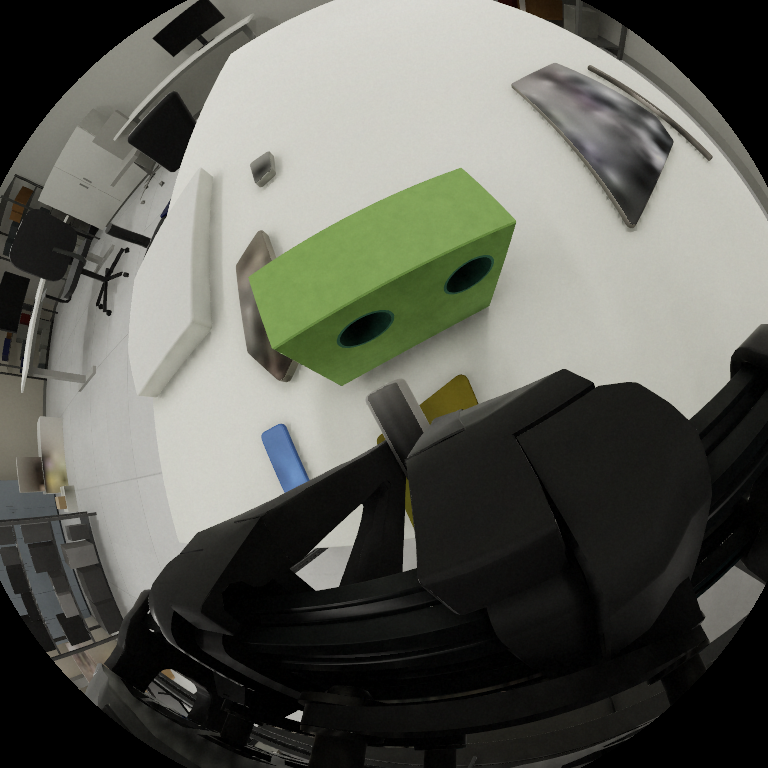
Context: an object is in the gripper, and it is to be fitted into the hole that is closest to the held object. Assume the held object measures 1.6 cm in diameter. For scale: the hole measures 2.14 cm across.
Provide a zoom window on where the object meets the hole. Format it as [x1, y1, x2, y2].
[230, 250, 430, 450]
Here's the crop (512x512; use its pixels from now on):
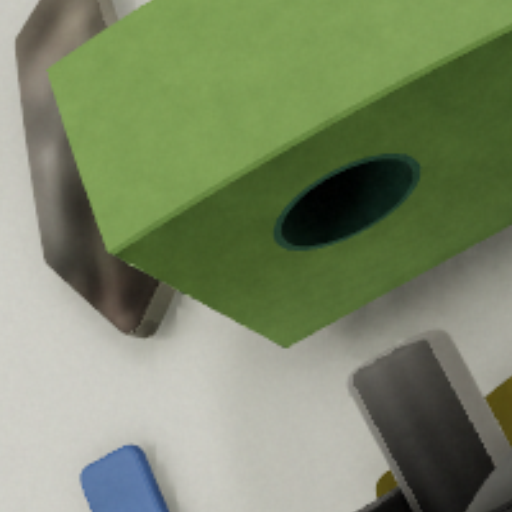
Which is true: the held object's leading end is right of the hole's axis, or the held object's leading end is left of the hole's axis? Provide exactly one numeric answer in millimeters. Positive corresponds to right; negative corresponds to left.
-4.1
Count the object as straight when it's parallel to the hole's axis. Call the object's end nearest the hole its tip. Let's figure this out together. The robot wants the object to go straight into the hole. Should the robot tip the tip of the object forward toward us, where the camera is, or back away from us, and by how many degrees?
Back away from us, 9 degrees.
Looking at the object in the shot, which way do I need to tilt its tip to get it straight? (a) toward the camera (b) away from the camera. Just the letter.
b
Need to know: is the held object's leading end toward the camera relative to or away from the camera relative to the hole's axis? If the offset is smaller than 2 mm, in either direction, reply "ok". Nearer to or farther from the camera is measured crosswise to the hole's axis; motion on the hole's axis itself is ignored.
ok
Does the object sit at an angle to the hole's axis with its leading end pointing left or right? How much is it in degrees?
Left, 1 degree
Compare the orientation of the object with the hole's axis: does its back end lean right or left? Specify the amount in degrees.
Right, 1 degree
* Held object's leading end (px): [392, 350]
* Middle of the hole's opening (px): [348, 204]
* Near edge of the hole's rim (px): [334, 174]
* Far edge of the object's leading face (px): [395, 354]
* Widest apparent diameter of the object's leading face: 115 px
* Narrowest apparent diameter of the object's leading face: 9 px
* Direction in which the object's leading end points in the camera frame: [-0.47, -0.88, 0.09]
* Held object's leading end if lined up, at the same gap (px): [418, 336]
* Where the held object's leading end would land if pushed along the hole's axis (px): [323, 218]
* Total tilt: 9 degrees
